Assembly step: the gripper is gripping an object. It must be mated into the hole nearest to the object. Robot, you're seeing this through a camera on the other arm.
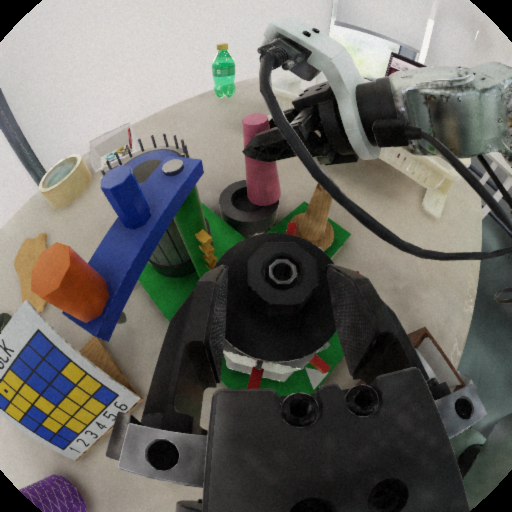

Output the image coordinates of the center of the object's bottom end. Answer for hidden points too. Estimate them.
(264, 193)
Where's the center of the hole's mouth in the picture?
(248, 198)
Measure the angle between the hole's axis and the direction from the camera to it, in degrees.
45
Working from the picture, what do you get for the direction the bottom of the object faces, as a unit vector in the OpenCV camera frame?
[0.11, 0.46, 0.88]
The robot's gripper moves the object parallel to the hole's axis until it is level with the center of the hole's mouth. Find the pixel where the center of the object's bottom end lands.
(264, 197)
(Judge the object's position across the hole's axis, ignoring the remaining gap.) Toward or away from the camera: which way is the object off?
Away from the camera
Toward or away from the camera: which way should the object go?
Toward the camera
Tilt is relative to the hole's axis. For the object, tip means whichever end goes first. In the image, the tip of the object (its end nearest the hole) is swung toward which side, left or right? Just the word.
right
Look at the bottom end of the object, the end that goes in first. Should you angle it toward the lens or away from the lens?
toward
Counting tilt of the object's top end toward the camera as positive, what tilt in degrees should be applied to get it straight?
-3°
